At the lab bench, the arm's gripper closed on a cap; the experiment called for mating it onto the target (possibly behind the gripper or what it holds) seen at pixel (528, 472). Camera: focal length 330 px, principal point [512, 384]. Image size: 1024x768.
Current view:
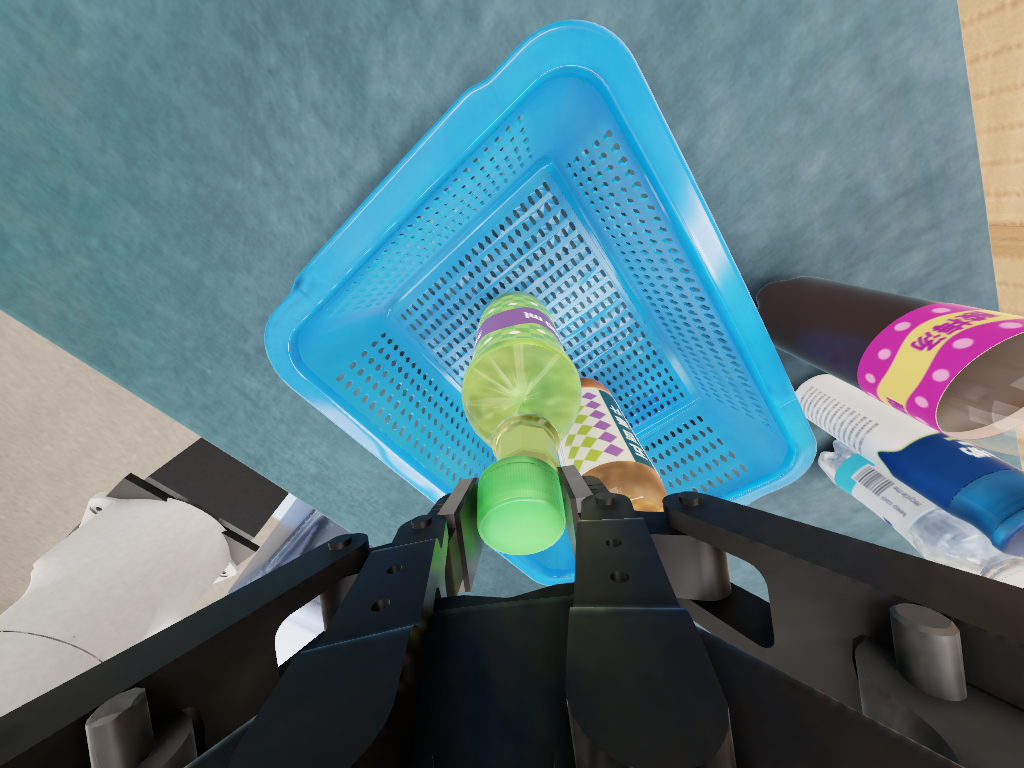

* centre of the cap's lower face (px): [519, 486]
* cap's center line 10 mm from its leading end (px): [520, 508]
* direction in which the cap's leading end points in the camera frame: [-0.03, -0.47, 0.88]
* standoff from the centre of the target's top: 6.6 mm
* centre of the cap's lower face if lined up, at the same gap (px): [529, 484]
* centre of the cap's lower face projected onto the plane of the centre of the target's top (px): [518, 474]

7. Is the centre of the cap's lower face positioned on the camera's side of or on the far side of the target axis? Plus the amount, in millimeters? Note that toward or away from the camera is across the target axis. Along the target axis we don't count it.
0.7 mm to the far side

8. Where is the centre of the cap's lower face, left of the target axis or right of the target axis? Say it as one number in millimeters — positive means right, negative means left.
-3.8

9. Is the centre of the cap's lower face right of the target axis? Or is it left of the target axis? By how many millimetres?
3.8 mm left
